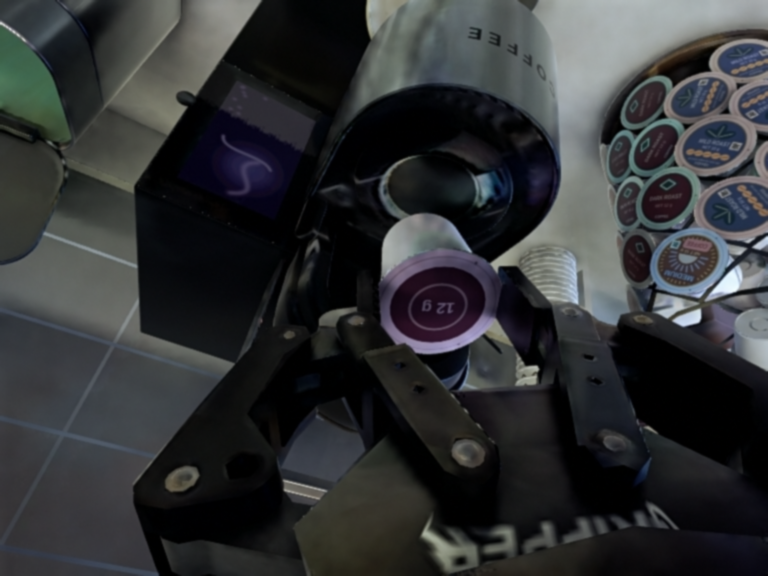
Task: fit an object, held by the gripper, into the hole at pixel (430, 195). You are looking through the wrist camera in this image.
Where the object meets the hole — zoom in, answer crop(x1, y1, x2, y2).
crop(240, 70, 640, 470)
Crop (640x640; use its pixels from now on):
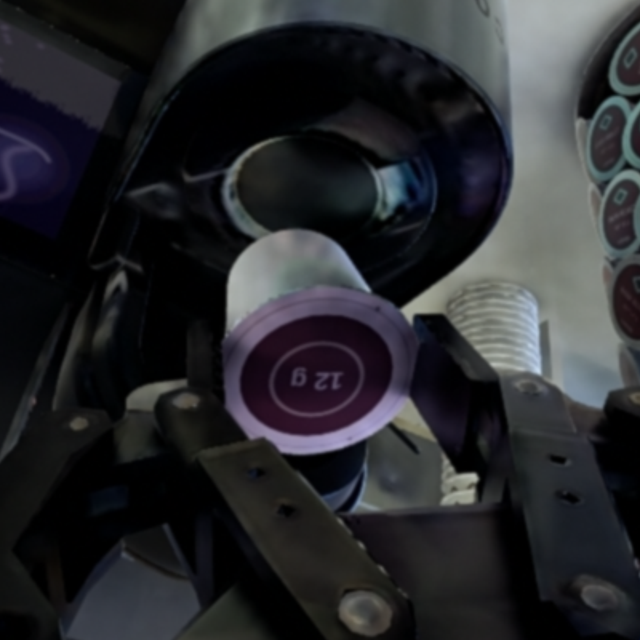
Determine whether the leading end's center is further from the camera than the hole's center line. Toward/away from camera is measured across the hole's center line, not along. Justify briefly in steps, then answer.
Leading end at (290, 285), hole at (304, 200)
Gap along the axis ≈ 44.1 mm
Pushed straight in, it lands at (308, 179)
Its miss has a component of 21.9 px nearer to the camera
Scale that way ≈ 2.21 px/mm
Offset = 21.9 / 2.21 = 9.9 mm
Answer: No
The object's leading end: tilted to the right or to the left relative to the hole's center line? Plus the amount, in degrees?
13° left
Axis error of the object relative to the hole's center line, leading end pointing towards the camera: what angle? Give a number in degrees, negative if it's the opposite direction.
-23
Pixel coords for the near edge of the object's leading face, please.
(293, 227)
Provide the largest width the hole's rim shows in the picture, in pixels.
162
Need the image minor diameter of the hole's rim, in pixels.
116
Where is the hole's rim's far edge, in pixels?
(295, 253)
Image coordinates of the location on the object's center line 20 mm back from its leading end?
(300, 323)
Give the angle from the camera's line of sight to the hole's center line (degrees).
45
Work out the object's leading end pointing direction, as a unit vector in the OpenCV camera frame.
[-0.08, -0.58, 0.81]
